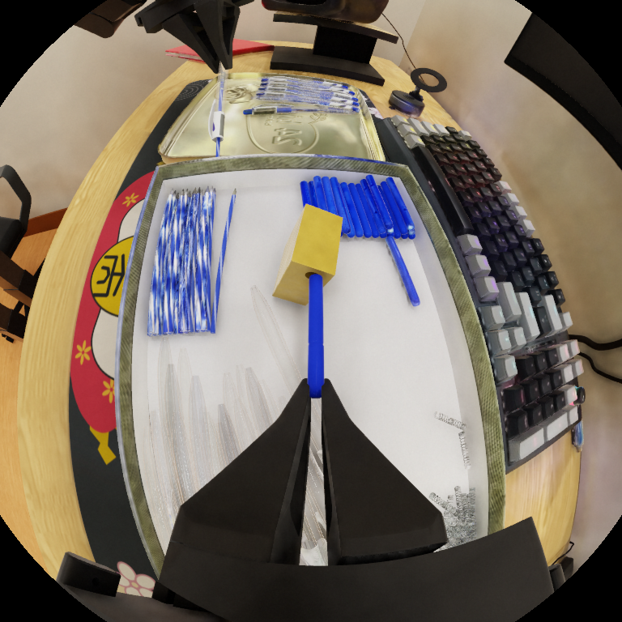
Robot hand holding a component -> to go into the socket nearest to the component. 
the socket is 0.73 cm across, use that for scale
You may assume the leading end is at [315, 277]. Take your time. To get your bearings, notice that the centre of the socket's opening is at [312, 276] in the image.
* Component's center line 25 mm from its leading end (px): [315, 325]
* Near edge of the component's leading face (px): [316, 273]
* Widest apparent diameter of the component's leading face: 14 px
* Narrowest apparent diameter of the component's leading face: 8 px
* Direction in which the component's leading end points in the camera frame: [0.01, -0.88, 0.47]
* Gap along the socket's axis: 0.6 mm

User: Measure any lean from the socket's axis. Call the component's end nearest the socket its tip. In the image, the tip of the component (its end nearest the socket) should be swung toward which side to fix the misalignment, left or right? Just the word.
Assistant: right

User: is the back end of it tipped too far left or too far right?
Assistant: right

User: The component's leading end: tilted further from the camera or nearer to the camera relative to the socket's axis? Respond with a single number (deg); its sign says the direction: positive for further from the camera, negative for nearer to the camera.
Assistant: +6
